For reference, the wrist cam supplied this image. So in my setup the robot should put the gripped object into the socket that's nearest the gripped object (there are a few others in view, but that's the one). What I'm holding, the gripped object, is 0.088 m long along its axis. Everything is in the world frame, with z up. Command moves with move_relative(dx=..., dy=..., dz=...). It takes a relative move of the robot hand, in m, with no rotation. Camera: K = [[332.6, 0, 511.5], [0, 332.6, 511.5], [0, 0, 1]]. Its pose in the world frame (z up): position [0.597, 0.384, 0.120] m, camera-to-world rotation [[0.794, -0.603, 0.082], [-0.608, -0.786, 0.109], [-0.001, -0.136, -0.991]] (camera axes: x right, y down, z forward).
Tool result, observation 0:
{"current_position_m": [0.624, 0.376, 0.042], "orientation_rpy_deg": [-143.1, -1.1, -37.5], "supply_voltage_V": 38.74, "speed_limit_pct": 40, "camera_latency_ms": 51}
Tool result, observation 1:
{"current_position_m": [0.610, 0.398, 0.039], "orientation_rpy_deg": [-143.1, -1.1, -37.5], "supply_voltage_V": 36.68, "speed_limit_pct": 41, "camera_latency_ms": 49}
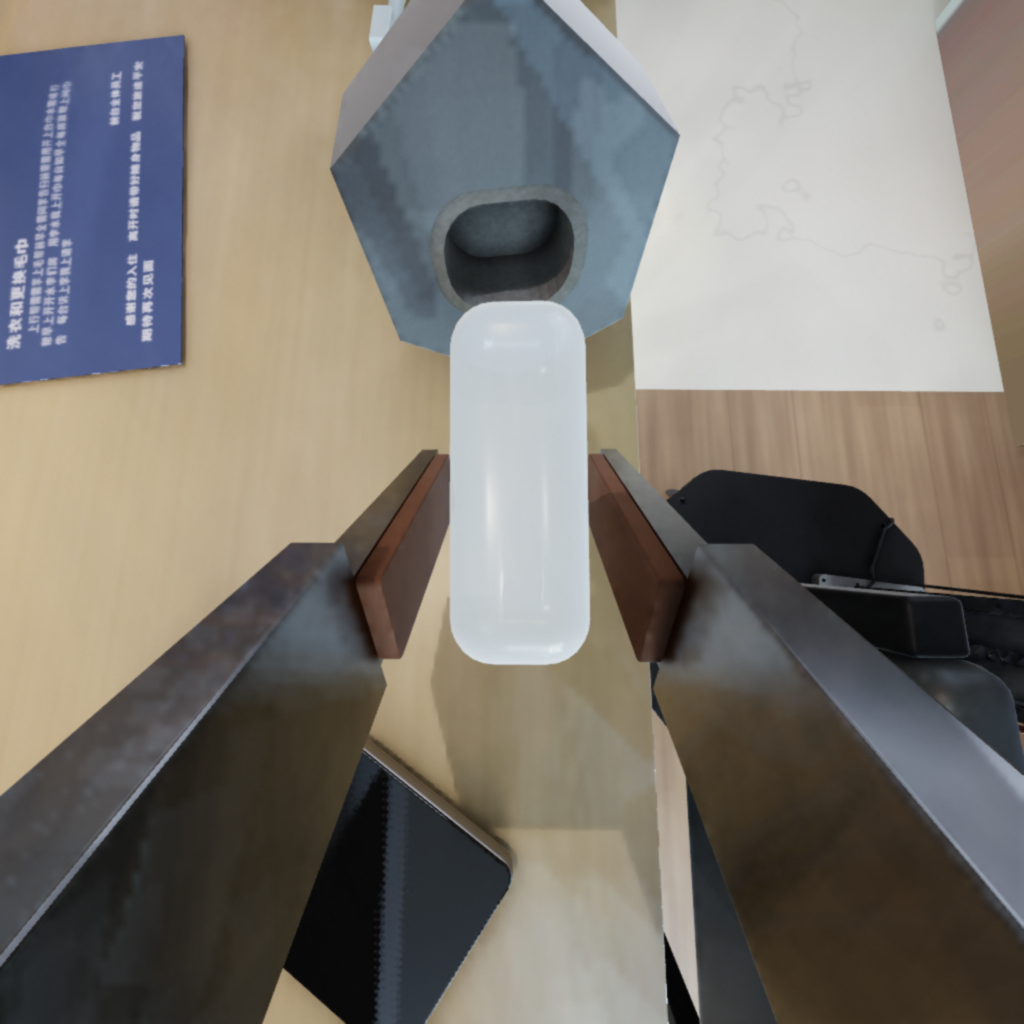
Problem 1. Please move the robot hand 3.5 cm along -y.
move_relative(dx=0.000, dy=-0.035, dz=0.000)

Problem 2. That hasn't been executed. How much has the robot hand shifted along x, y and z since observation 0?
[-0.014, 0.022, -0.003]

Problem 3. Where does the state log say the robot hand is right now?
[0.610, 0.398, 0.039]

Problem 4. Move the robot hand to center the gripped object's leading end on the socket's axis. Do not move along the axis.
move_relative(dx=0.000, dy=0.000, dz=0.000)
